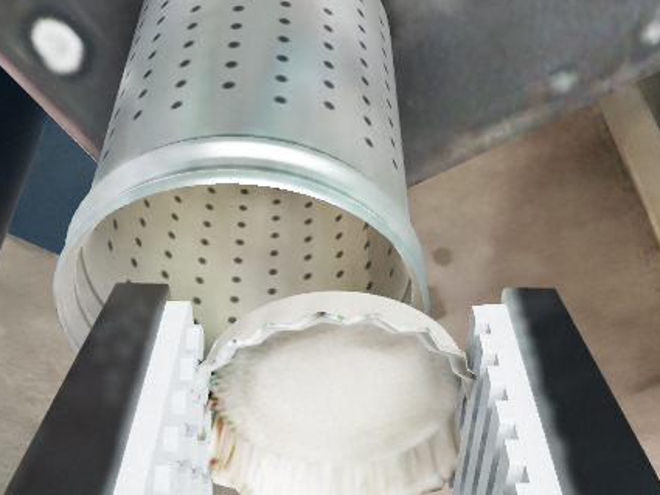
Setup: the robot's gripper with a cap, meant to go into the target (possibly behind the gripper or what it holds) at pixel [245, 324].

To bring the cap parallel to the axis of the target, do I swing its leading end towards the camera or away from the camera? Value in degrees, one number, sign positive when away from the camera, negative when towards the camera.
-4

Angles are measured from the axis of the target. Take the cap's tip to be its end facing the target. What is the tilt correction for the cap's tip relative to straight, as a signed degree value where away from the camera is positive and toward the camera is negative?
-4°
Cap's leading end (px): [334, 381]
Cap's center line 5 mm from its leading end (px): [334, 422]
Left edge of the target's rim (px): [61, 317]
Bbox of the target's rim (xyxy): [59, 183, 423, 423]
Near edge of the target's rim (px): [240, 181]
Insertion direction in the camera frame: [-0.02, -0.77, 0.63]
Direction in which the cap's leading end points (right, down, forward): [-0.01, -0.72, 0.69]
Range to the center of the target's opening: 8.2 cm
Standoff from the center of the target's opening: 7 mm
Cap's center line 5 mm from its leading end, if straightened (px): [335, 424]
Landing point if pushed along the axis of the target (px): [333, 323]
